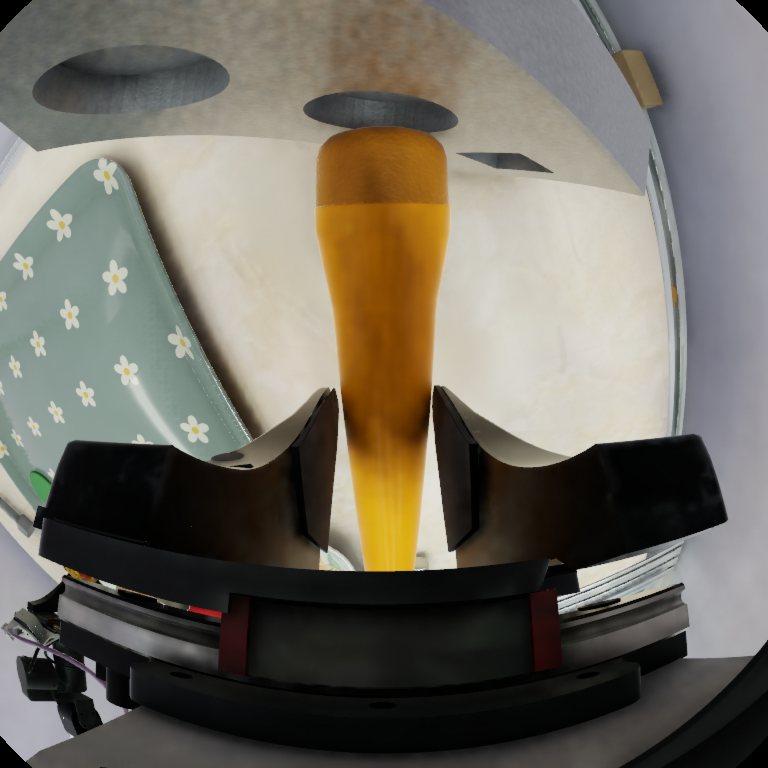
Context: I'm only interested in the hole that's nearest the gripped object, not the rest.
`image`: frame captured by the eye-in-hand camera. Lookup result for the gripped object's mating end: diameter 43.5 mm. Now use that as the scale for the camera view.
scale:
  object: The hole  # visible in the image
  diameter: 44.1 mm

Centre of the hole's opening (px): [380, 115]
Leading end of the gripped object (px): [380, 131]
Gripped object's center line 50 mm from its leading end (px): [383, 272]
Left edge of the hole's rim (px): [304, 112]
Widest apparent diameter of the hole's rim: 155 px
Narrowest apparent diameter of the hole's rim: 40 px
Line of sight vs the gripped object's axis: 77 degrees
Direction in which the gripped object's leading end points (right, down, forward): [-0.02, -0.89, -0.45]
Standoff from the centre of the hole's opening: 1.1 mm
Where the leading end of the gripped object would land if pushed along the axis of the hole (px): [381, 129]
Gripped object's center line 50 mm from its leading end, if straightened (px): [368, 271]
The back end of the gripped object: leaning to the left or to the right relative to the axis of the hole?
Right
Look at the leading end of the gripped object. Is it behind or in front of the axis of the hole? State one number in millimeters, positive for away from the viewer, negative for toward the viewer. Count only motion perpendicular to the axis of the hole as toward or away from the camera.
+17.8
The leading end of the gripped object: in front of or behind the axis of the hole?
Behind
